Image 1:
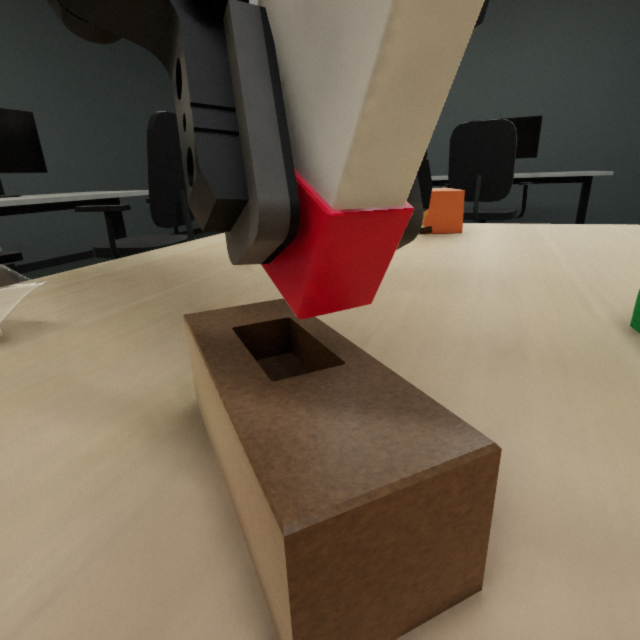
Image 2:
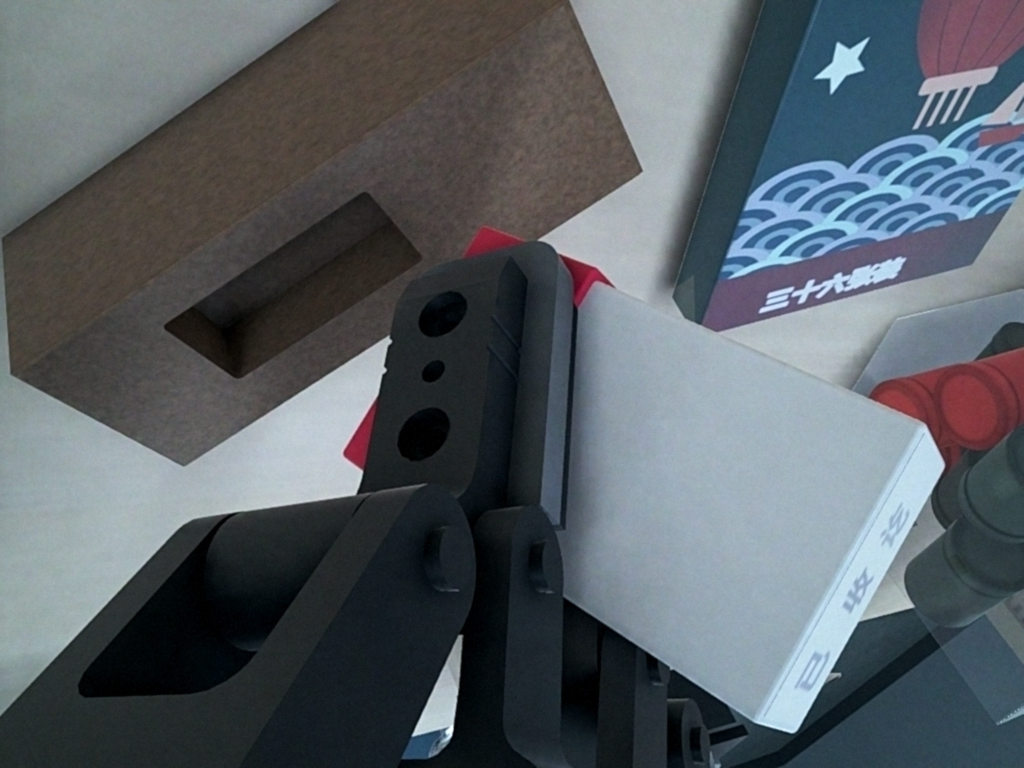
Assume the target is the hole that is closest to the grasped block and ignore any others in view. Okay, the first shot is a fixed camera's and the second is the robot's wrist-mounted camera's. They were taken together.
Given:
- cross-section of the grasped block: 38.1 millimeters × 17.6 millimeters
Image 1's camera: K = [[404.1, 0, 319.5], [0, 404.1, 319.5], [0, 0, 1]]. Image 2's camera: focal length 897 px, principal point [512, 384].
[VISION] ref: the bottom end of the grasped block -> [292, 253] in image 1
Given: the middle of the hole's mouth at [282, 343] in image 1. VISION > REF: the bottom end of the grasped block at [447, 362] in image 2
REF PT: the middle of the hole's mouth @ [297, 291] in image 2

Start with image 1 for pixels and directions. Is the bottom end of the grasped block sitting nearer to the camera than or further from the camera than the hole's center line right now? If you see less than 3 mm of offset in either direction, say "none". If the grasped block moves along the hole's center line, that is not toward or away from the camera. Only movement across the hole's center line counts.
nearer

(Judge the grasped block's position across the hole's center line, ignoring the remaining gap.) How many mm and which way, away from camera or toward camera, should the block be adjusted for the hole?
17.4 mm away from the camera.

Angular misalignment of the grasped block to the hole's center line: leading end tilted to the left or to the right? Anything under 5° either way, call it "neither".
left

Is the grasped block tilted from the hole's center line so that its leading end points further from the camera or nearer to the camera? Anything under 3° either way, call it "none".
further

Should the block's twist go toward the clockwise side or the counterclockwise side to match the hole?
clockwise

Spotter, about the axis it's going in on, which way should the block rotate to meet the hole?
Clockwise

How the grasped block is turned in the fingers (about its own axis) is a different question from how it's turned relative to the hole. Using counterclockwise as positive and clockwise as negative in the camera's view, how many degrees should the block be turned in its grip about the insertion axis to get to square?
-9°

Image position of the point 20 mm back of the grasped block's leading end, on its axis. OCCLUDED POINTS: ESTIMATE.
[314, 164]

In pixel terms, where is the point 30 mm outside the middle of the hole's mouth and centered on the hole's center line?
[274, 235]

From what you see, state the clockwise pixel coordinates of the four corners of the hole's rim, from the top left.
[231, 327], [289, 317], [346, 363], [271, 382]

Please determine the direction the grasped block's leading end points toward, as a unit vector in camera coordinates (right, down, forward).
[-0.25, 0.71, 0.66]

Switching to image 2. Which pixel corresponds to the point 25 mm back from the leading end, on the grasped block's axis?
[570, 429]

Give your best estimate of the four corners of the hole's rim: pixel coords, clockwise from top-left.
[160, 326], [365, 189], [424, 259], [238, 380]

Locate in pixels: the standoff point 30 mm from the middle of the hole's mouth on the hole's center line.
[344, 428]

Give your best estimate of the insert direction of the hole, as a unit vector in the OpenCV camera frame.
[-0.37, -0.73, 0.58]

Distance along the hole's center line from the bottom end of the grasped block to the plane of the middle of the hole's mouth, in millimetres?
28.3 mm

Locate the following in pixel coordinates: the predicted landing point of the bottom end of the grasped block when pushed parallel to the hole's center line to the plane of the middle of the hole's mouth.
[391, 240]

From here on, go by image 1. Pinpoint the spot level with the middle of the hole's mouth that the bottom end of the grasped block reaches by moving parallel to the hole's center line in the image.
[299, 370]

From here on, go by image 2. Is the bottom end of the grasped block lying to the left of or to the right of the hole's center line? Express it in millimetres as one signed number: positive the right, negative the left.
17.5

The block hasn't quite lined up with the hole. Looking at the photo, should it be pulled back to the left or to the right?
It should be pulled back to the left.
